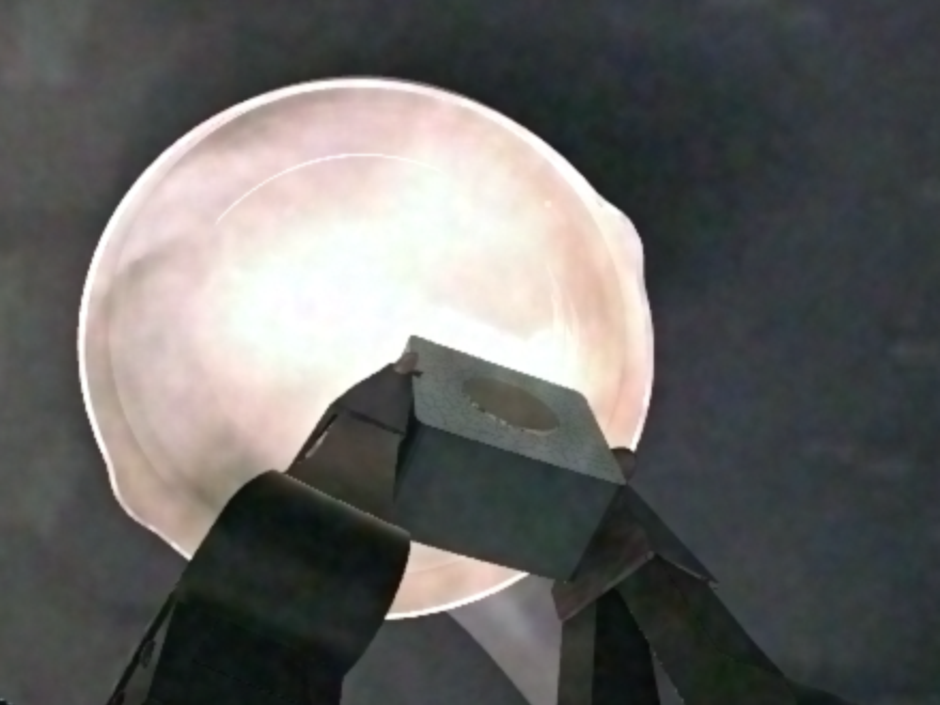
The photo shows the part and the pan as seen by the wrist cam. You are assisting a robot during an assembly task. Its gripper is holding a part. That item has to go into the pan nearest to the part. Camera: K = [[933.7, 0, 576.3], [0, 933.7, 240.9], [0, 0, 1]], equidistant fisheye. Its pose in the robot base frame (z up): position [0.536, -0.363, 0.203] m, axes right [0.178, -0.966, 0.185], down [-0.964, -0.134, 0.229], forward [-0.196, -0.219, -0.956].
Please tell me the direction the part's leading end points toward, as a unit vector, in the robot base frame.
[0.04, 0.02, -1.00]
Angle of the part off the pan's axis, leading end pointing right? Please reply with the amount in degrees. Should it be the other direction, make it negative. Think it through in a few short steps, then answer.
Leading end at (477, 410)
30 mm back along its center line: (495, 488)
If it were straight, that would be at (493, 481)
The difference has a component of 1.7 px right
At about 5.98 px/mm, that's 1.7 / 5.98 = 0.3 mm
Its tail end leans asin(0.3 / 30) = 1° that way, so its leading end points left
Answer: -1
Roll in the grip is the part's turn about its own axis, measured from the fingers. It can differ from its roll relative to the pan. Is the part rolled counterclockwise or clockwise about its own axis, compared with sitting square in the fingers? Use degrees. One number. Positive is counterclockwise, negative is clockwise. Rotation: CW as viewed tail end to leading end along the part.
9
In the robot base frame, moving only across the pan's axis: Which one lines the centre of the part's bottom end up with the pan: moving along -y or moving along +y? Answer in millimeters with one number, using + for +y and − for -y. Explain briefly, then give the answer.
Move right ≈ -22.8 mm, along [0.19, -0.98, 0.00]
Move to the far side ≈ -7.6 mm, along [-0.98, -0.19, 0.00]
y: -22.8 × -0.98 + -7.6 × -0.19 = 23.8 mm
Answer: 23.8
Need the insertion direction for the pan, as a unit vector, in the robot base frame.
[0.00, 0.00, -1.00]
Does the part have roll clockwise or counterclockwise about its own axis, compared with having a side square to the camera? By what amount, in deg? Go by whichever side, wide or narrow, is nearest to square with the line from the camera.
33° clockwise
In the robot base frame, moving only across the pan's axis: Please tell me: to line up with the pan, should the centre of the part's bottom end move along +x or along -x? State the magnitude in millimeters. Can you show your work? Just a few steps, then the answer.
Move right ≈ -22.8 mm, along [0.19, -0.98, 0.00]
Move to the far side ≈ -7.6 mm, along [-0.98, -0.19, 0.00]
x: -22.8 × 0.19 + -7.6 × -0.98 = 3.1 mm
Answer: 3.1 mm +x
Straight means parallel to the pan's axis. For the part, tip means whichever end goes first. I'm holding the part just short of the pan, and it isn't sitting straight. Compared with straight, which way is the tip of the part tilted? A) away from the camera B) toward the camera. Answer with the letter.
B
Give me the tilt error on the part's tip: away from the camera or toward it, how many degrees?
Toward the camera, 3°
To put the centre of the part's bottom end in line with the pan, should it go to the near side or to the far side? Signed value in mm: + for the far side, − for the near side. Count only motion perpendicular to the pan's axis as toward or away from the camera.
-7.6
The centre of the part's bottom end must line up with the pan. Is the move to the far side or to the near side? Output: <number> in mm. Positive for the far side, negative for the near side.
-7.6
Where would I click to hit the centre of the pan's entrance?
(359, 373)
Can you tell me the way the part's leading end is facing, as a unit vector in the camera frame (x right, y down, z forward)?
[-0.19, -0.27, 0.94]
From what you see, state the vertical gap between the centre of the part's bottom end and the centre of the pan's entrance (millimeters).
4.2
